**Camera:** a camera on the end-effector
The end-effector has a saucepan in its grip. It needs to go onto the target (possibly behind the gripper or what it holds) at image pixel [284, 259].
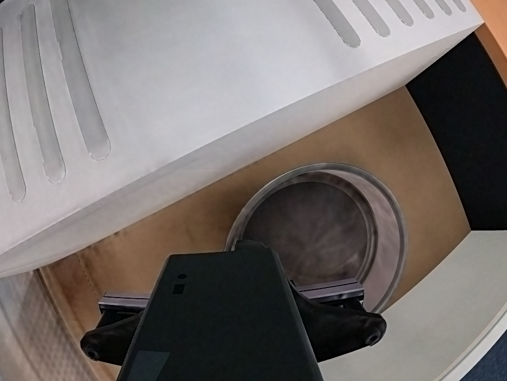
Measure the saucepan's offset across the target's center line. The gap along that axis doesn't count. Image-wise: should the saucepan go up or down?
Down

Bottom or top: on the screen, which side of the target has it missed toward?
top

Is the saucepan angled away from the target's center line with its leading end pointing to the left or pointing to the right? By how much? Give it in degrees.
1° left

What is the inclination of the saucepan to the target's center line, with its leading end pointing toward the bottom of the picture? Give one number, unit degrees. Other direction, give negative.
-10

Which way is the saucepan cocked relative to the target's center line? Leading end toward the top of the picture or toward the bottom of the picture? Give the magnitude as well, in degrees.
10° up

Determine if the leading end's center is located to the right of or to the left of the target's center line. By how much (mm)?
6.4 mm right

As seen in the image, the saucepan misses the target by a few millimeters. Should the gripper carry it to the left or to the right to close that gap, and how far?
To the left, 6.4 mm

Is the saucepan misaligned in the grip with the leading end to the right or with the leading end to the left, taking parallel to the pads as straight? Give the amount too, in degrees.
2° left
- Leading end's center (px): (307, 248)
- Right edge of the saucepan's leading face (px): (372, 242)
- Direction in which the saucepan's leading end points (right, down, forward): [-0.08, -0.01, 1.00]

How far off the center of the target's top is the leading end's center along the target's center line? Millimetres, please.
Hard to tell at this size: roughly 16 to 37 mm. A closer look would help.
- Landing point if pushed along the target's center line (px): (294, 243)
